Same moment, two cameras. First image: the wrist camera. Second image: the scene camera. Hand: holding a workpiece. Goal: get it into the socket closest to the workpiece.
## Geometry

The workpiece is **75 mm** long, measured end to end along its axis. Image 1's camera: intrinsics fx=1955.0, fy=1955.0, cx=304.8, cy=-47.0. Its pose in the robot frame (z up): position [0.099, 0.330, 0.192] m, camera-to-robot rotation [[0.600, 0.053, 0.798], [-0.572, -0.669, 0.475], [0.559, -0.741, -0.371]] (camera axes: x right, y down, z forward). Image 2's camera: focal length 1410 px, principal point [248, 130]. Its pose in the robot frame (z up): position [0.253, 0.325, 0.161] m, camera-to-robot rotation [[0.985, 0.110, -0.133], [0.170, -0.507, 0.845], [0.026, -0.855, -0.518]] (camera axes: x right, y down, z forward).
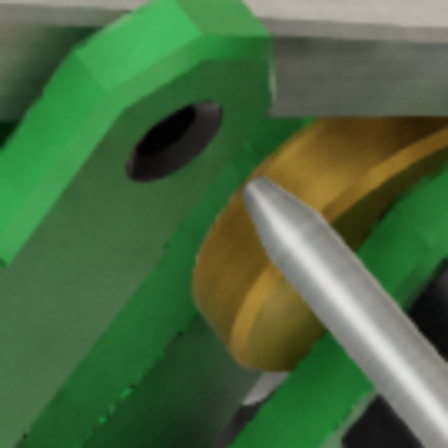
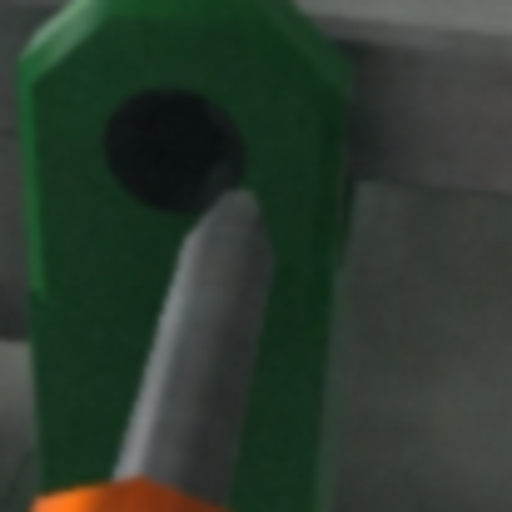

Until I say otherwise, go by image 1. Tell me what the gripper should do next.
Tilt the workpiece's rear end 2.1° left, pivoting on its leading end. Shift the workpiece 3.2 mm left and 5.0 mm closer to the camera. Then push it straight in.
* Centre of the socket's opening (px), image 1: [174, 141]
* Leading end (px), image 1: [253, 186]
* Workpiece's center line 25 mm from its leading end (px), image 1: [425, 393]
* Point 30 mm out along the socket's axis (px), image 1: [368, 398]
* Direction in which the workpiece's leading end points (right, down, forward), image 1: [-0.60, -0.66, 0.45]
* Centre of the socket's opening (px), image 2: [174, 151]
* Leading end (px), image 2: [241, 207]
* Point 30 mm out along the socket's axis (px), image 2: [56, 440]
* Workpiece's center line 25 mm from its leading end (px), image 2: [176, 464]
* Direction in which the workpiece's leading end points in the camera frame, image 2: [0.13, -0.49, 0.86]
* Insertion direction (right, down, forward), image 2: [0.17, -0.51, 0.84]
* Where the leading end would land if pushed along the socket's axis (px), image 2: [255, 159]
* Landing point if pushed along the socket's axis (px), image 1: [217, 139]
